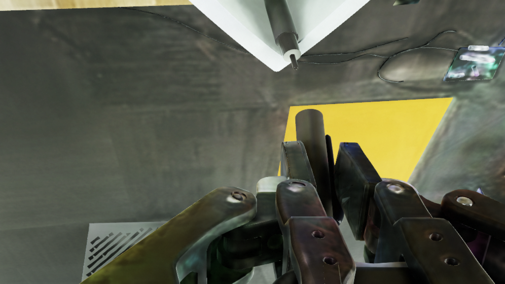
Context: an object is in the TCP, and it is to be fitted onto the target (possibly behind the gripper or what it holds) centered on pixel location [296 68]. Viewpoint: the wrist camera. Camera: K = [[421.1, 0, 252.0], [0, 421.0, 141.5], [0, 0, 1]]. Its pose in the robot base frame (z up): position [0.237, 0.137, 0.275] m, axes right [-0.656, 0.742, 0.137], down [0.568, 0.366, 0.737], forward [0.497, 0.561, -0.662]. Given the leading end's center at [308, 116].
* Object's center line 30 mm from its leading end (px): [314, 176]
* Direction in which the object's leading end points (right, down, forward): [0.00, -0.84, 0.54]
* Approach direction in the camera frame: [-0.14, -0.74, 0.66]
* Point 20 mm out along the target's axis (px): [305, 96]
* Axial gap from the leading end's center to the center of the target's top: 29.4 mm
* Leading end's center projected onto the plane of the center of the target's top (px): [295, 75]
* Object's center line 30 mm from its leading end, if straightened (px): [325, 168]

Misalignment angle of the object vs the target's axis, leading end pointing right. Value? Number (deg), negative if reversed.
+10

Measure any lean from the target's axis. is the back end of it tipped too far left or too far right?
left

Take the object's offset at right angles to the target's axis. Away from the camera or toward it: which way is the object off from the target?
away

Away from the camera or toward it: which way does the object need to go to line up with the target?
toward

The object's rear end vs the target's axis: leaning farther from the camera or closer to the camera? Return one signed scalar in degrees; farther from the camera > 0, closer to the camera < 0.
+7

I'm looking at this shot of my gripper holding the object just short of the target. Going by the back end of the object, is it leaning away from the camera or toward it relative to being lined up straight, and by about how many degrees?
Away from the camera, 7°

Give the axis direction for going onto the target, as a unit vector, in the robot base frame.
[0.00, 0.00, -1.00]

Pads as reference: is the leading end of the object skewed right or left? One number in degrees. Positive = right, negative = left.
0

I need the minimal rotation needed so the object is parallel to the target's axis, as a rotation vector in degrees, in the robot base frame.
[1, -12, 0]

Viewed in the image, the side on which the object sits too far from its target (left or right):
Left
